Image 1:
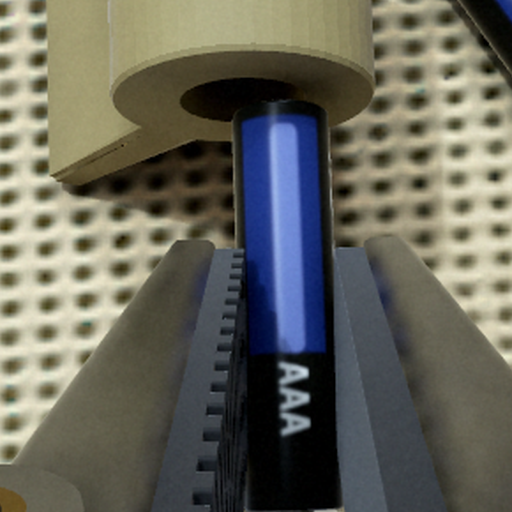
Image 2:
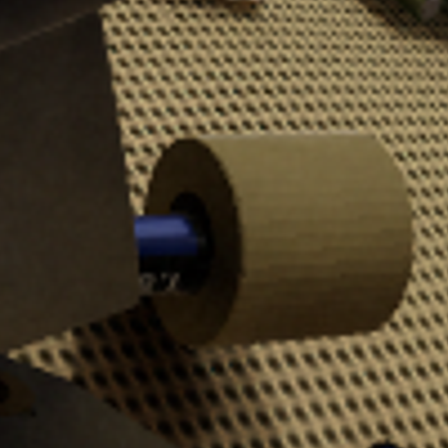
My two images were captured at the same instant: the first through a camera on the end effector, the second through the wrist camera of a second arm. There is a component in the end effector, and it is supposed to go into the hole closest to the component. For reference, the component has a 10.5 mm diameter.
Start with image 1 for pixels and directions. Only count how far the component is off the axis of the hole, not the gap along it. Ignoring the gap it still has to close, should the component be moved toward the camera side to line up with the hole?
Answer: No

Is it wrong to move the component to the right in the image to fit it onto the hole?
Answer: Yes

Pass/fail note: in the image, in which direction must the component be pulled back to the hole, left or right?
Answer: Left

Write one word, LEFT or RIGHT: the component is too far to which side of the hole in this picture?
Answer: RIGHT
